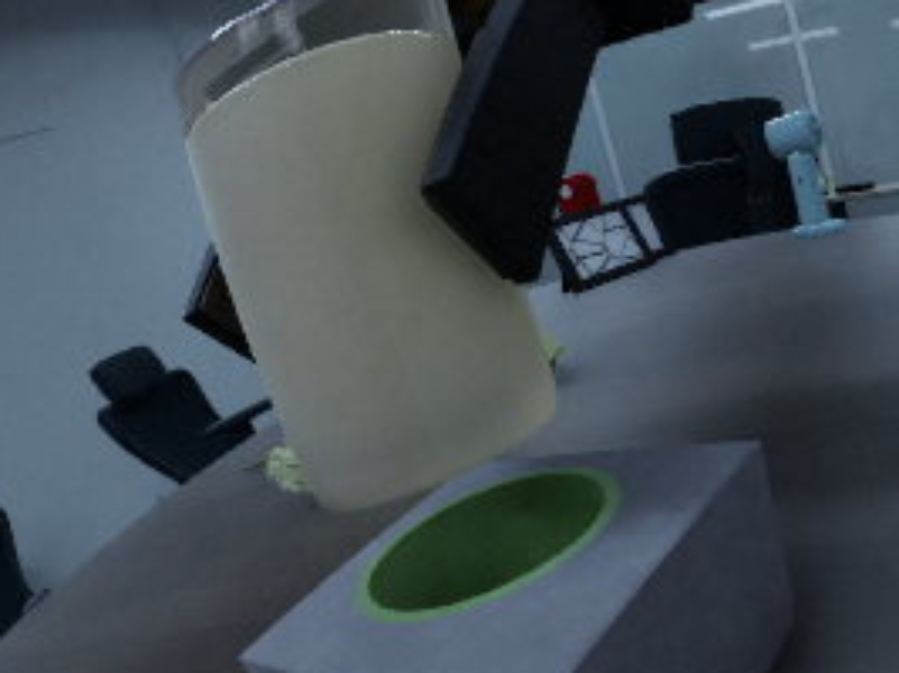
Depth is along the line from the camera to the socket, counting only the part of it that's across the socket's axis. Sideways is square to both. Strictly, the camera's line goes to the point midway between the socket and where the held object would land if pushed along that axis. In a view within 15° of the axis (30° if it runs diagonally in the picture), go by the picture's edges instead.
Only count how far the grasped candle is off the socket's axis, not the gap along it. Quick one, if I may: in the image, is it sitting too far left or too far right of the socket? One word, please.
left
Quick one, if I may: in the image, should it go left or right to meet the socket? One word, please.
right
